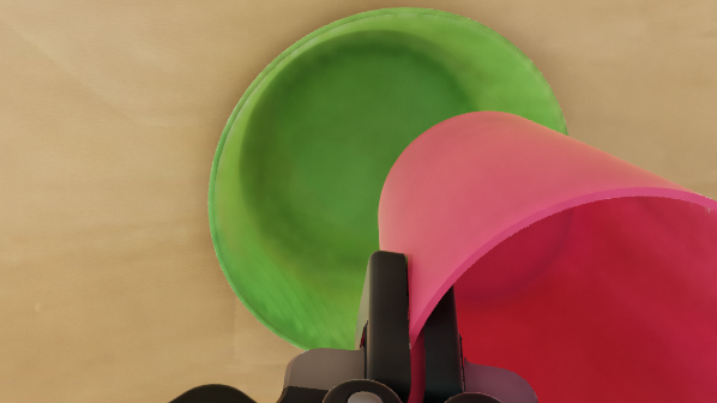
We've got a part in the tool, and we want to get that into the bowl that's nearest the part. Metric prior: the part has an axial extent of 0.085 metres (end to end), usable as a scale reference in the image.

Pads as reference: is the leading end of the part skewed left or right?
left
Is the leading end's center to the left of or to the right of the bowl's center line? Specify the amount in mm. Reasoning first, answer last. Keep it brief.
Leading end at (478, 210), bowl at (400, 202)
Gap along the axis ≈ 37.0 mm
Pushed straight in, it lands at (439, 169)
Its miss has a component of 38.7 px right
Scale that way ≈ 3.03 px/mm
Offset = 38.7 / 3.03 = 12.8 mm
So: right, 12.8 mm
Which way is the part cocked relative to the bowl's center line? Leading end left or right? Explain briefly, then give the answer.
Leading end at (478, 210)
50 mm back along its center line: (538, 295)
If it were straight, that would be at (555, 290)
The difference has a component of 16.0 px left
At about 4.23 px/mm, that's 16.0 / 4.23 = 3.8 mm
Its tail end leans asin(3.8 / 50) = 4° that way, so its leading end points right
So: right
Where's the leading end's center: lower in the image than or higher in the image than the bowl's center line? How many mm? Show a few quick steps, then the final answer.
Leading end at (478, 210), bowl at (400, 202)
Gap along the axis ≈ 37.0 mm
Pushed straight in, it lands at (439, 169)
Its miss has a component of 29.5 px toward the top of the picture
Scale that way ≈ 2.97 px/mm
Offset = 29.5 / 2.97 = 9.9 mm
So: higher, 9.9 mm
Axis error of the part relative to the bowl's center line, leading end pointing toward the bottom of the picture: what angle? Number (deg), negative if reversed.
-1
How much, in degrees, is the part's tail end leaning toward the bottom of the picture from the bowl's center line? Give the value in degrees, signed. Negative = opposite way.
1
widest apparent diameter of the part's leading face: 206 px
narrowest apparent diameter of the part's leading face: 181 px
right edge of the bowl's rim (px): (568, 186)
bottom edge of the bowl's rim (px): (401, 358)
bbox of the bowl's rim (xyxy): [214, 14, 568, 360]
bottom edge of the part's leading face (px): (474, 300)
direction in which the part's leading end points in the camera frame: [-0.18, -0.43, 0.89]
